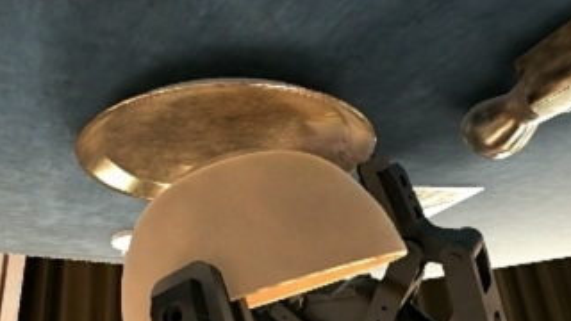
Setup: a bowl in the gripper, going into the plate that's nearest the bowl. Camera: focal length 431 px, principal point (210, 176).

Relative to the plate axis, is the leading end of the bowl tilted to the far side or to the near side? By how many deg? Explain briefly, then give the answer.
If it were straight, the bowl would be seen about 68° from end-on
It's seen about 71° from end-on
Its back end leans 71 - 68 = 3° to the far side, so its leading end points to the near side
Final answer: 3° to the near side
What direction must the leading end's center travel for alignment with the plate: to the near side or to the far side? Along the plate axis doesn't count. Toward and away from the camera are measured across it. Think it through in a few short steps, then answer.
Leading end at (226, 173), plate at (225, 163)
Gap along the axis ≈ 9.3 mm
Pushed straight in, it lands at (226, 155)
Its miss has a component of 7.9 px to the near side
Scale that way ≈ 0.86 px/mm
Offset = 7.9 / 0.86 = 9.2 mm
Final answer: far side
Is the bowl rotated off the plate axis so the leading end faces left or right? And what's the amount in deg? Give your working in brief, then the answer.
Leading end at (226, 173)
50 mm back along its center line: (261, 281)
If it were straight, that would be at (231, 285)
The difference has a component of 30.7 px right
At about 2.41 px/mm, that's 30.7 / 2.41 = 12.7 mm
Its back end leans asin(12.7 / 50) = 15° that way, so its leading end points left
Final answer: 15° left
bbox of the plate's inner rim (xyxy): [84, 88, 367, 205]
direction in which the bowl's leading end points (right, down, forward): [-0.28, -0.90, 0.33]
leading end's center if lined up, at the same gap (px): (226, 181)
